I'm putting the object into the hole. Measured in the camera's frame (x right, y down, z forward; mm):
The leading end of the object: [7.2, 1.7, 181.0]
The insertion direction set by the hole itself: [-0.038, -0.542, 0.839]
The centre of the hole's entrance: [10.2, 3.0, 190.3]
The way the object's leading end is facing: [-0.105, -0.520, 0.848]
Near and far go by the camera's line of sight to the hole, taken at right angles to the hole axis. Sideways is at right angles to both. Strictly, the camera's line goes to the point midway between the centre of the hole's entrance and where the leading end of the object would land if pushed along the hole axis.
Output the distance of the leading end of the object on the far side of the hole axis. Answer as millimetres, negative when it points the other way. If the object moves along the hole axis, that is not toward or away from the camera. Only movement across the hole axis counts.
-6.6
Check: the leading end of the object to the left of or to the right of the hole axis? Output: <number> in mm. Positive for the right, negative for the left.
-2.4
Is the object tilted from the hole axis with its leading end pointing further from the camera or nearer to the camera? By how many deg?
further, 1°
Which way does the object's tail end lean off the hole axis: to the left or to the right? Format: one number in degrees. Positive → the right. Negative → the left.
4
